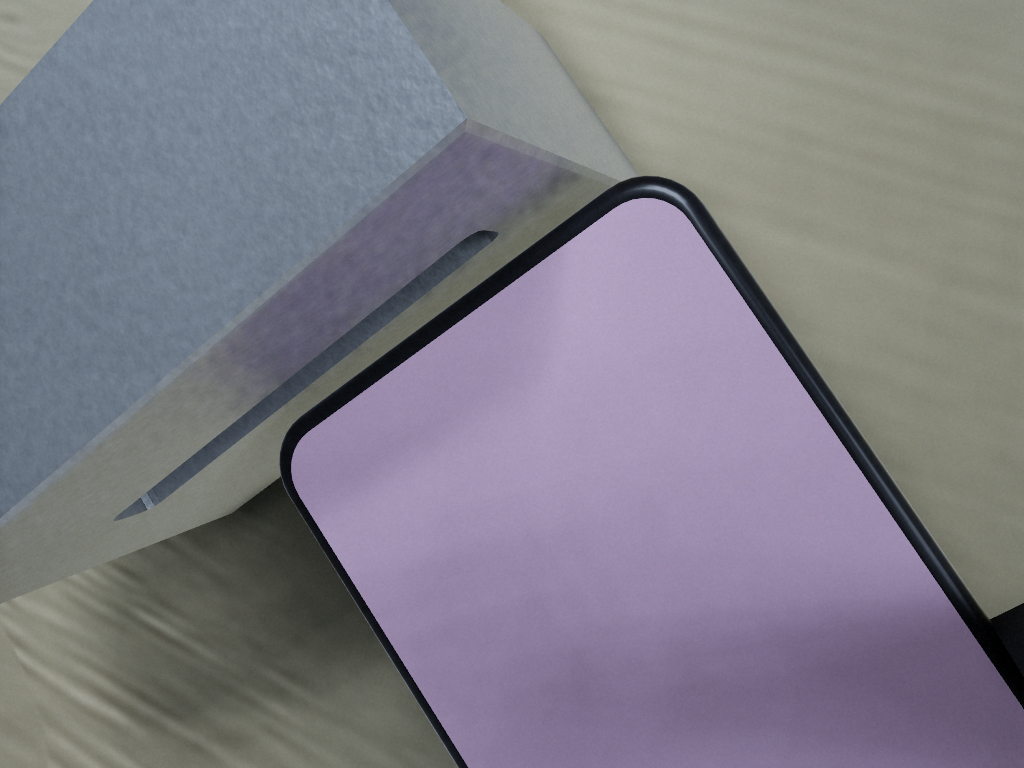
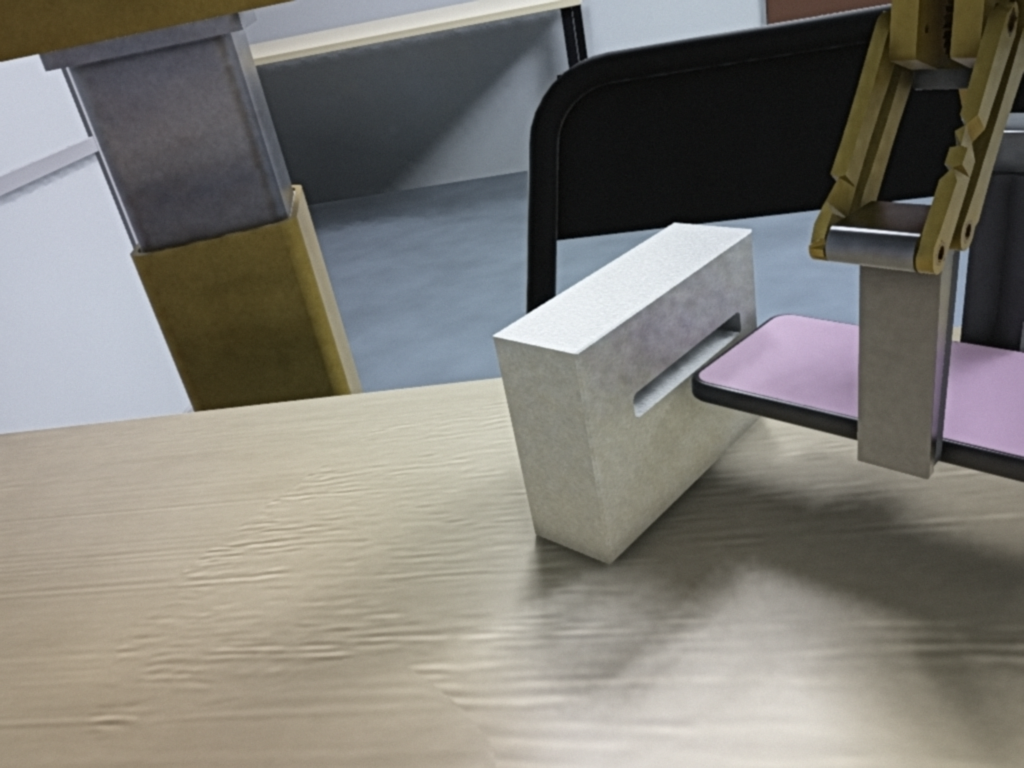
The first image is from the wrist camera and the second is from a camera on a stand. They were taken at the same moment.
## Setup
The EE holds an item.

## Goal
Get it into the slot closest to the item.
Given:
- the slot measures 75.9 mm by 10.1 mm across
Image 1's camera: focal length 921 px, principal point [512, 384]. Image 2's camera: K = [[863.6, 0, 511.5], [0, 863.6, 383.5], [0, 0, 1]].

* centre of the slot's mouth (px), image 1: [292, 387]
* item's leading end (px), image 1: [450, 308]
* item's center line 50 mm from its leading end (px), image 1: [644, 606]
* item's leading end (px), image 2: [732, 351]
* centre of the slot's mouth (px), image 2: [691, 361]
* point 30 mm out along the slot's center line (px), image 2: [763, 376]
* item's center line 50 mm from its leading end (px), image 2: [855, 376]
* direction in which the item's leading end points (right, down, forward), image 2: [-0.73, -0.21, 0.66]
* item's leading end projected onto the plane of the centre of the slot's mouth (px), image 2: [725, 350]
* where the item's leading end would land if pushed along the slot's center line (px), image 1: [437, 288]
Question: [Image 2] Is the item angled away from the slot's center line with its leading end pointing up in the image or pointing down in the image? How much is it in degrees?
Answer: up, 1°
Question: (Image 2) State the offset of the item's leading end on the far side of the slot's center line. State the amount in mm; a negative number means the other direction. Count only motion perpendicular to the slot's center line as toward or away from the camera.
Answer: 24.7
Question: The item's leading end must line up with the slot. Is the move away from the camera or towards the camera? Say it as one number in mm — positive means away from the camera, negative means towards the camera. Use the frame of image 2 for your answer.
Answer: -24.7
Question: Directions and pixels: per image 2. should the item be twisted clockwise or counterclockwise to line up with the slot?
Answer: counterclockwise
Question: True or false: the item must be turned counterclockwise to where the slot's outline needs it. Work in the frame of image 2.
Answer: True
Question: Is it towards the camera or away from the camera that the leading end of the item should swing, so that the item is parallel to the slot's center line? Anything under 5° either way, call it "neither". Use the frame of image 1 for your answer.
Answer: neither
